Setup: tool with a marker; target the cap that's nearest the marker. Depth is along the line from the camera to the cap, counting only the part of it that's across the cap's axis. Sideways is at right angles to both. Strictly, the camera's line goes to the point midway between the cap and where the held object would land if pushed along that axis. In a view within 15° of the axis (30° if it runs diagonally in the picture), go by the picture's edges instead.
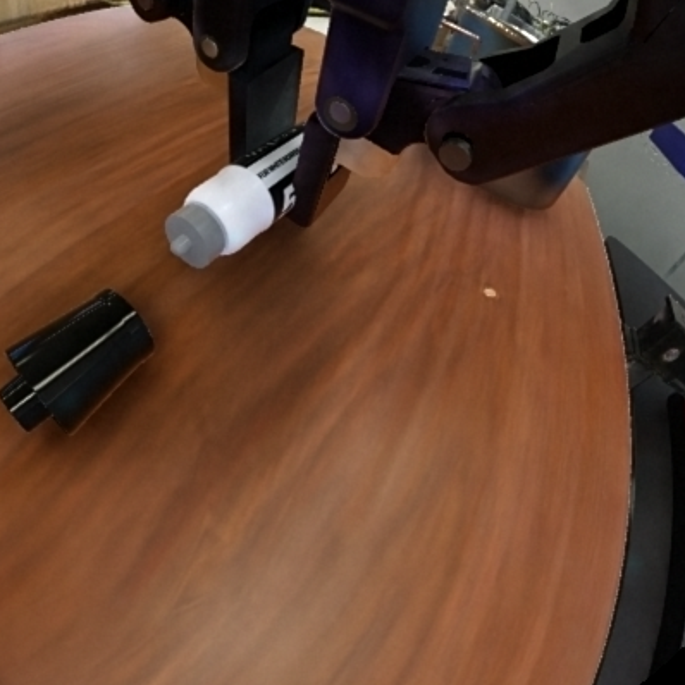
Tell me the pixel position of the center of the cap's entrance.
[127, 321]
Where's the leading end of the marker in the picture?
[173, 252]
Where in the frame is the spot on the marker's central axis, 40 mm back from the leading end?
[284, 170]
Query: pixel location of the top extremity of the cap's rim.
[105, 291]
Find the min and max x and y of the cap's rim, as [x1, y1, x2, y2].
[104, 291, 153, 351]
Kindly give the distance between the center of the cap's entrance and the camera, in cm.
7.8 cm
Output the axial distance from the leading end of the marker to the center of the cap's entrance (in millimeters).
15.4 mm
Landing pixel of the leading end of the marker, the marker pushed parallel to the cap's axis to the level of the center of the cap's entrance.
[114, 293]
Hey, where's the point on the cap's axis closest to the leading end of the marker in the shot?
[182, 279]
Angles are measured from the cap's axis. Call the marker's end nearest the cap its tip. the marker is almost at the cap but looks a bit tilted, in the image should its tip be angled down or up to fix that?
its tip should be angled up.
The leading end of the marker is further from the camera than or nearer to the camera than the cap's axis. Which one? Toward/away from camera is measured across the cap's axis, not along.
nearer
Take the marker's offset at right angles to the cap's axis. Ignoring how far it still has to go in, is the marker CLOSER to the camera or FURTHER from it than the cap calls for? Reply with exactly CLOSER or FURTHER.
CLOSER
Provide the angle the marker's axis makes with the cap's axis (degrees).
4°
